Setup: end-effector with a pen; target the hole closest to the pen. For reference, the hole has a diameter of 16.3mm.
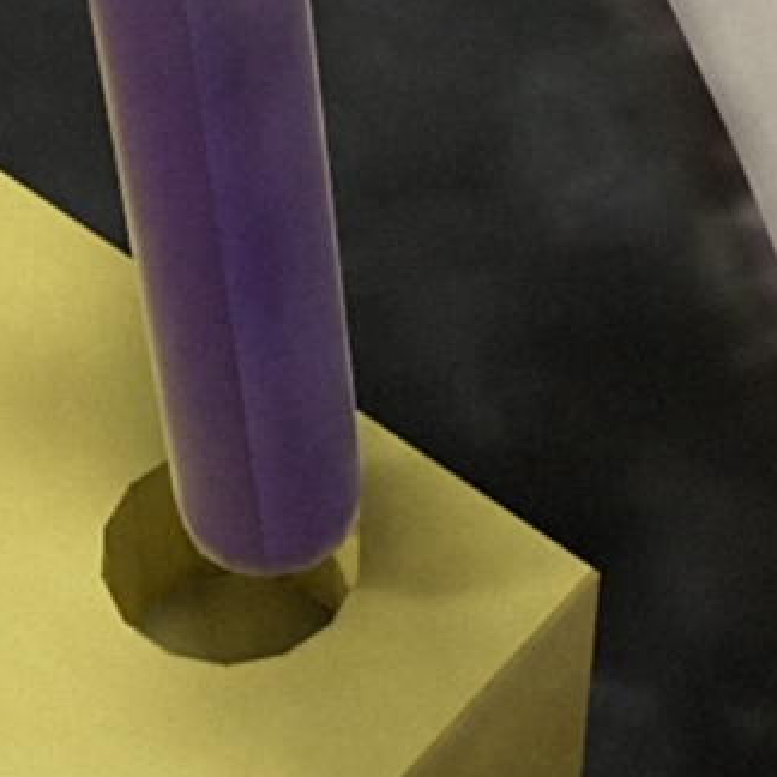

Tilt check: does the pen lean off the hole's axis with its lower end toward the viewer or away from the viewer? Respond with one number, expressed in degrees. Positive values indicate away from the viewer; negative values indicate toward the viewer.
-7
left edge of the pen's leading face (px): [190, 532]
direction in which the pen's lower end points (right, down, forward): [0.09, 0.60, 0.79]
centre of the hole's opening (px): [230, 552]
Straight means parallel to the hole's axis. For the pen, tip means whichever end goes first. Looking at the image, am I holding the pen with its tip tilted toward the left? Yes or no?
No
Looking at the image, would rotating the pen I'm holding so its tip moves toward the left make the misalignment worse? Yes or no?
No
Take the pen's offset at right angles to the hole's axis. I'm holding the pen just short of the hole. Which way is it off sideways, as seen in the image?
Right.
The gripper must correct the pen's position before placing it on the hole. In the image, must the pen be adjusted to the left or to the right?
To the left
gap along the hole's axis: 4 mm
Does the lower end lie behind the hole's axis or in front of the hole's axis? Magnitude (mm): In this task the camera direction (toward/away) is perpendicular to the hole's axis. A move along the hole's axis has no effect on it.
in front, 1 mm
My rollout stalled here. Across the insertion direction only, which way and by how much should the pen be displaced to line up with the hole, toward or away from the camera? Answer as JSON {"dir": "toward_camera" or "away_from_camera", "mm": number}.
{"dir": "away_from_camera", "mm": 1}
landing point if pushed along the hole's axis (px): [275, 558]
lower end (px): [274, 524]
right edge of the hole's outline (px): [361, 544]
